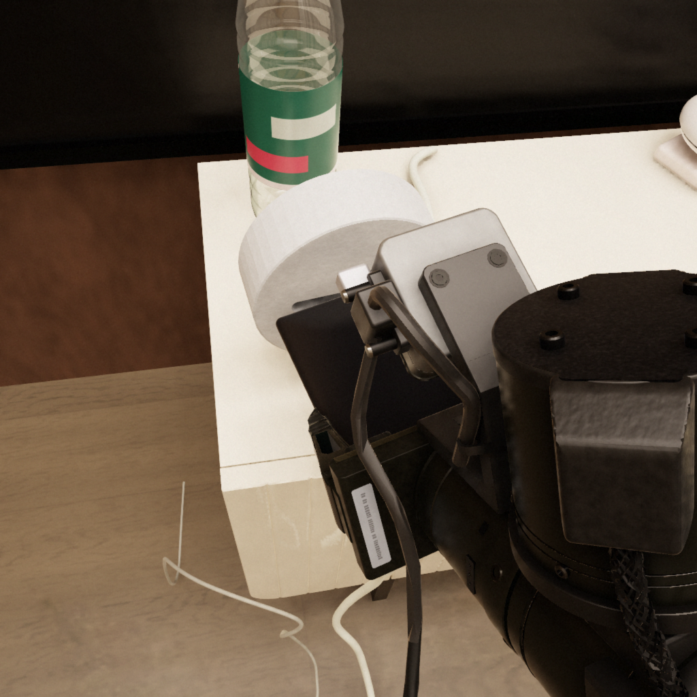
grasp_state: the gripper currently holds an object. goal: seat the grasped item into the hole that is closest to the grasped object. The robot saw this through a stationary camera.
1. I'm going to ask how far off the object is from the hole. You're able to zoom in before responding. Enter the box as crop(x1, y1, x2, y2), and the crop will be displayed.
crop(220, 140, 550, 470)
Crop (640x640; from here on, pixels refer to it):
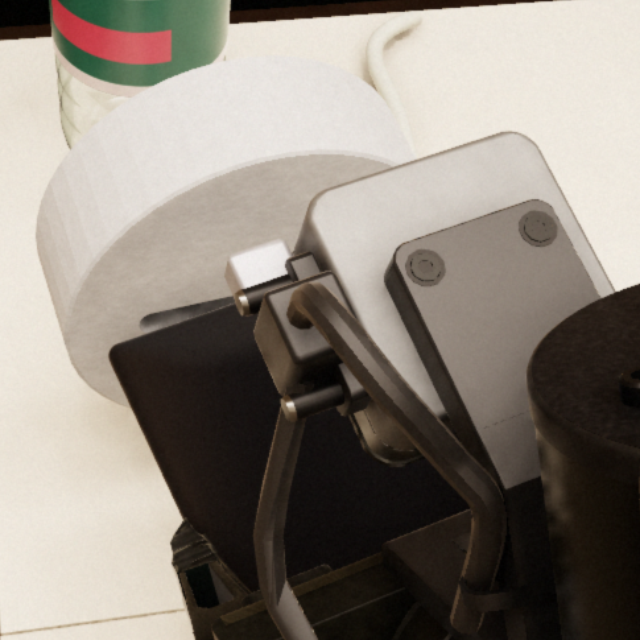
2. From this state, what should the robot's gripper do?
Swing the object's back end 5.8° left, pivoting on its leading end. Twist it 3.0° clockwise, as seen from its back end. Move the object 10 mm right and 18 mm to the far side. Then push it straight in.
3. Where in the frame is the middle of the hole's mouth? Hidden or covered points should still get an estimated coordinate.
(260, 298)
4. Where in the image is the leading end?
(227, 308)
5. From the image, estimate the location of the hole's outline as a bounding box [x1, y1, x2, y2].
[138, 263, 379, 335]
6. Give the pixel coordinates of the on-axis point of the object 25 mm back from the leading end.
(262, 372)
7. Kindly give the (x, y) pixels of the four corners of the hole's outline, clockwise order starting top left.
(138, 316), (379, 263), (375, 282), (139, 335)
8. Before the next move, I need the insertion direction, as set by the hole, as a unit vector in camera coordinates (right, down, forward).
[-0.31, -0.80, 0.51]
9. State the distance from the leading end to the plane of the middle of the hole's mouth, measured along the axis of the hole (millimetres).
12
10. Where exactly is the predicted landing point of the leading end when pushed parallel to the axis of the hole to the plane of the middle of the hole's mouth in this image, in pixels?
(215, 278)
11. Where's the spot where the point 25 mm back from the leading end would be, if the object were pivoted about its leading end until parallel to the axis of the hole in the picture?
(254, 376)
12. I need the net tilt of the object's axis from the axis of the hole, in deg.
5.8
